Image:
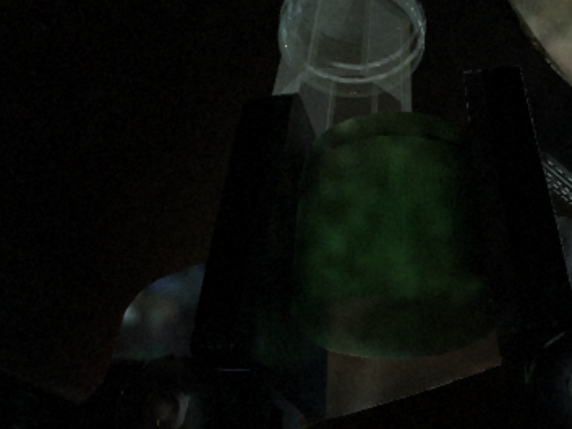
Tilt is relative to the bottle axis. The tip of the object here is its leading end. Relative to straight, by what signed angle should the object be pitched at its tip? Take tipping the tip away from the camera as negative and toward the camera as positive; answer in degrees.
-3°
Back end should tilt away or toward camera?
toward
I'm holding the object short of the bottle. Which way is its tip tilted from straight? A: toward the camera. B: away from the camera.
A
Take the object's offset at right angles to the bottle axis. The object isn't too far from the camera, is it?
Yes, it is.
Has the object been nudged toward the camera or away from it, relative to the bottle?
Away from it
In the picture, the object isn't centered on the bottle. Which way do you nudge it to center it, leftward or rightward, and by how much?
Leftward, 7.5 mm
